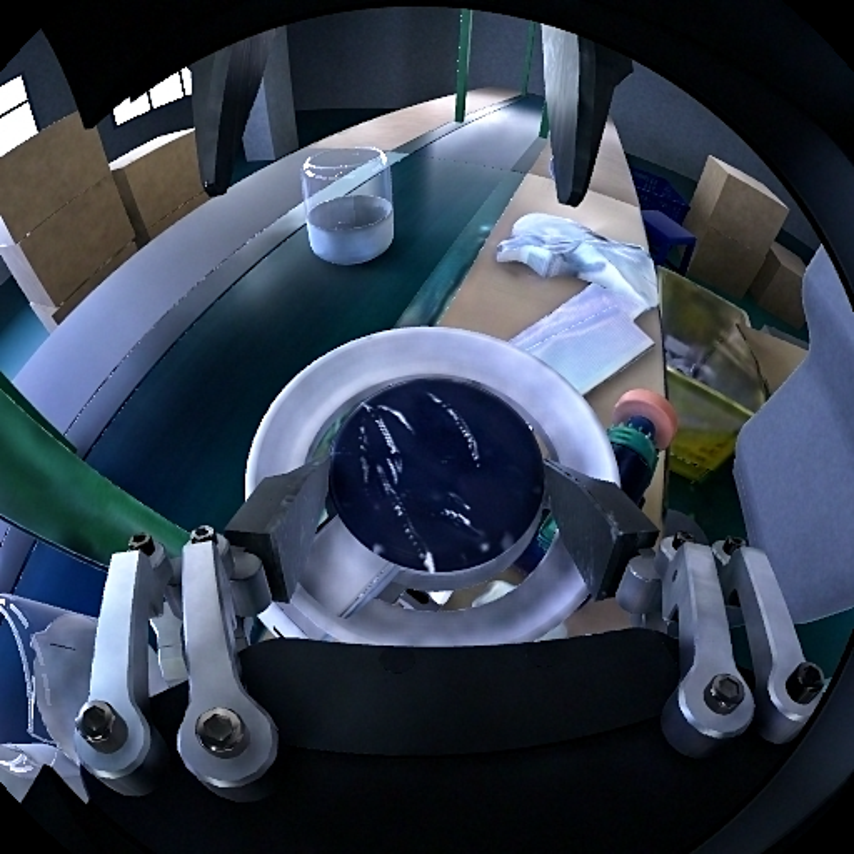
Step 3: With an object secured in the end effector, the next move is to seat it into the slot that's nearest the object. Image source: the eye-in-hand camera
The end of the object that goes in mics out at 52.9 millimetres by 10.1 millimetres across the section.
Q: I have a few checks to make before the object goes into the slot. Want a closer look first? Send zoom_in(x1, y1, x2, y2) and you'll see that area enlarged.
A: zoom_in(360, 480, 530, 650)
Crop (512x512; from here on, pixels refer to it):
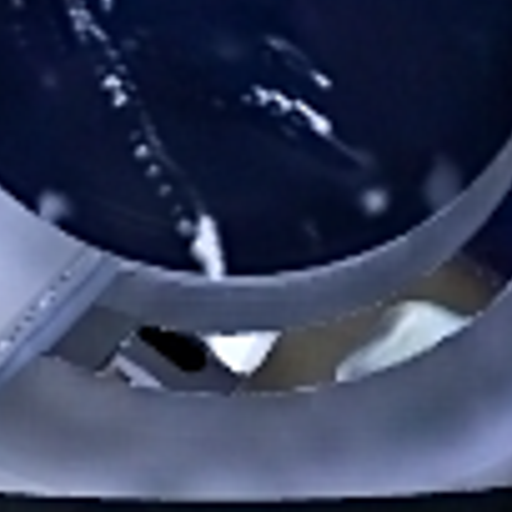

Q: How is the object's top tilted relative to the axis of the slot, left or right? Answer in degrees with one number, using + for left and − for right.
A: -1

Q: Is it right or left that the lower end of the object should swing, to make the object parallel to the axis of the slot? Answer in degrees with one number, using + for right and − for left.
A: 1

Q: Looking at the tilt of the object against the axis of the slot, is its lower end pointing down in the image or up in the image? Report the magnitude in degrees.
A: 1° down

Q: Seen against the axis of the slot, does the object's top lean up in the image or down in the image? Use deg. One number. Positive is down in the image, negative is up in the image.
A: -1

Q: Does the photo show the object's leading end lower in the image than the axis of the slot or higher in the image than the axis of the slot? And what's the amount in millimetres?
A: 4 mm lower

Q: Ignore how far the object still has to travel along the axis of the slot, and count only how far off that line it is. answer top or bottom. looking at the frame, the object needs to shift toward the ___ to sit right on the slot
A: top

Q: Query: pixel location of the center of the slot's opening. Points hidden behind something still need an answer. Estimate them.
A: (132, 303)

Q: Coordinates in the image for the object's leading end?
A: (181, 304)

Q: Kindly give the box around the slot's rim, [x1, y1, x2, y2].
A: [44, 228, 222, 379]

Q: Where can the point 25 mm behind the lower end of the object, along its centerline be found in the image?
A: (184, 284)

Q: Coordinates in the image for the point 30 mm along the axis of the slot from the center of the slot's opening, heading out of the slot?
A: (128, 283)

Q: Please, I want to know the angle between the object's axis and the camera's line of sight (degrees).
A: 12

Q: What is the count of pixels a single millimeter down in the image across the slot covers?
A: 3.4

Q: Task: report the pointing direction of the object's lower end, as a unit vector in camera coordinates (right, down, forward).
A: [-0.04, 0.57, 0.82]

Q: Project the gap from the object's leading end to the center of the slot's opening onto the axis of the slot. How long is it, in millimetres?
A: Unclear when looking along the axis: about 1 to 36 mm. A side view would settle it.

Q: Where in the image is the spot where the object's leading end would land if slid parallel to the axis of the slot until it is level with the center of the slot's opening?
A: (180, 317)

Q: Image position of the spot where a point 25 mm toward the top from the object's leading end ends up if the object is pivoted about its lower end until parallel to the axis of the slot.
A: (182, 287)

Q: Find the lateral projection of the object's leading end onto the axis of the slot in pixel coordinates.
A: (129, 289)
